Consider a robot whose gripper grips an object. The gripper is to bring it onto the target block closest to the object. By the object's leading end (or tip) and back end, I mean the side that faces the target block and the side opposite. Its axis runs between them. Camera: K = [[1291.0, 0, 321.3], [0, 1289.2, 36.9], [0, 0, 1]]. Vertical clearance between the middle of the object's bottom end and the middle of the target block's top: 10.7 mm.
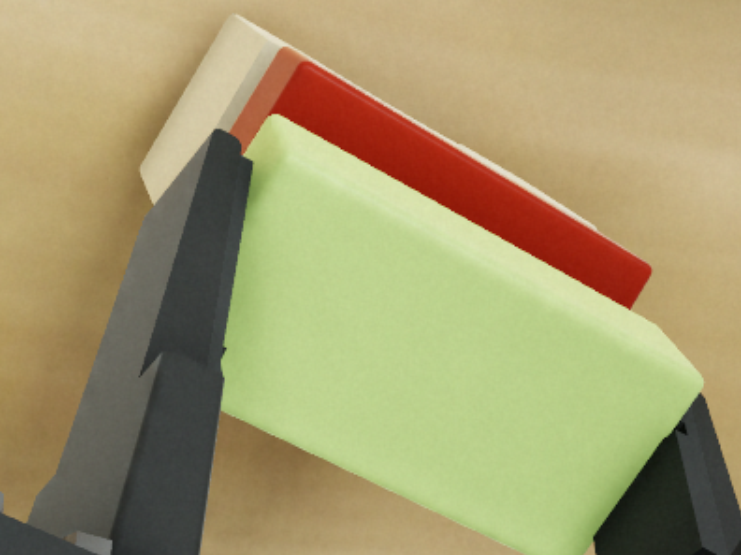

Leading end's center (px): (409, 319)
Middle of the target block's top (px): (432, 265)
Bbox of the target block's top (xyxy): [180, 56, 661, 455]
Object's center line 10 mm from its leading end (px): (429, 359)
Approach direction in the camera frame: [-0.24, -0.14, 0.96]
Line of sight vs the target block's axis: 26°
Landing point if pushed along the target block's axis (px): (385, 291)
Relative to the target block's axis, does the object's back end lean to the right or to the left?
Left
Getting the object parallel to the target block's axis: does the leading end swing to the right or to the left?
Left
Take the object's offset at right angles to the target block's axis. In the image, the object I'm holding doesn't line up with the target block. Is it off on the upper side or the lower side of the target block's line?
lower
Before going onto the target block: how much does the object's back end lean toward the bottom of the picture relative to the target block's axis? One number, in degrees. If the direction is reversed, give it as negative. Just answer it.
6
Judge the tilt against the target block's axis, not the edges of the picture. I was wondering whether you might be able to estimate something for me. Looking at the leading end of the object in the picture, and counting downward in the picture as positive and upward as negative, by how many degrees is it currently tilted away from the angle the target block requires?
-6°
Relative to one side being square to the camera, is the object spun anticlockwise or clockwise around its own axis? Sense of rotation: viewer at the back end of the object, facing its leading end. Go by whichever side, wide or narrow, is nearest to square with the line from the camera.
Anticlockwise
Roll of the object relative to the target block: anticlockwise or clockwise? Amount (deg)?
Anticlockwise, 1°
